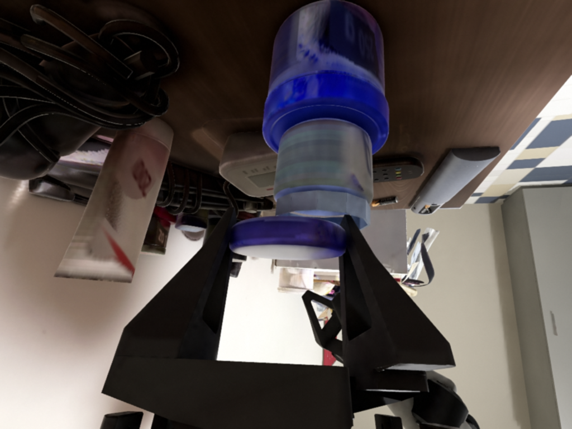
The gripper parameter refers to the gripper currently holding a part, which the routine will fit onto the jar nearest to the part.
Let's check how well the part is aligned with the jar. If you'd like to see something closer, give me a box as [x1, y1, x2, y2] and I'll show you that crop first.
[90, 110, 400, 420]
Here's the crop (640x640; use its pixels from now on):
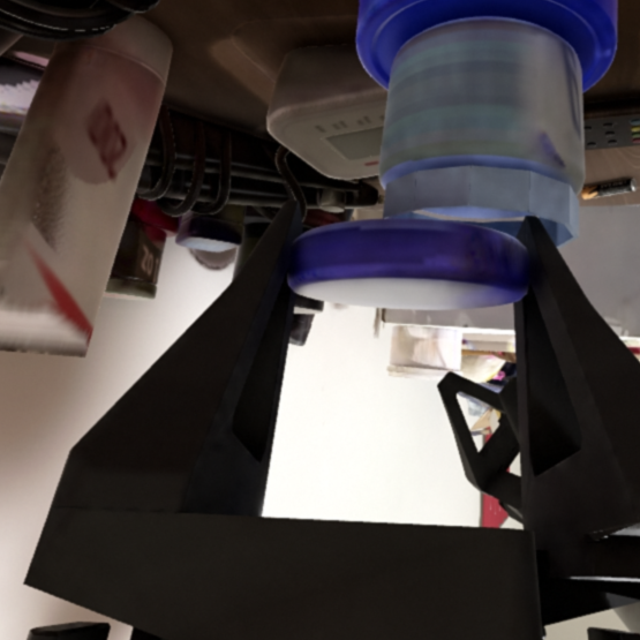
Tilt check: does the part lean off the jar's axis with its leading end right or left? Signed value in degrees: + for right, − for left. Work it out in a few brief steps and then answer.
Leading end at (411, 245)
10 mm back along its center line: (409, 284)
If it were straight, that would be at (408, 284)
The difference has a component of 1.4 px right
At about 3.95 px/mm, that's 1.4 / 3.95 = 0.4 mm
Its back end leans asin(0.4 / 10) = 2° that way, so its leading end points left
Final answer: -2
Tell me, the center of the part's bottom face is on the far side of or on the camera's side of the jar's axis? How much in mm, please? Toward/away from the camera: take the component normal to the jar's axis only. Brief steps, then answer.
Leading end at (411, 245), jar at (476, 233)
Gap along the axis ≈ 6.6 mm
Pushed straight on, it lands at (413, 221)
Its miss has a component of 8.7 px towards the camera
Scale that way ≈ 0.91 px/mm
Offset = 8.7 / 0.91 = 9.6 mm
Final answer: Camera's side, 9.6 mm
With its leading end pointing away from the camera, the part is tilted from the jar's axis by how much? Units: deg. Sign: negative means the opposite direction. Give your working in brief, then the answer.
If it were straight, the part would be seen about 78° from end-on
It's seen about 77° from end-on
Its back end leans 78 - 77 = 1° towards the camera, so its leading end points away from the camera
Final answer: 1
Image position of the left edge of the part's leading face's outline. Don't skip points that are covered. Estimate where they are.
(300, 242)
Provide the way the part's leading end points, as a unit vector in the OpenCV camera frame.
[0.05, -0.96, 0.28]
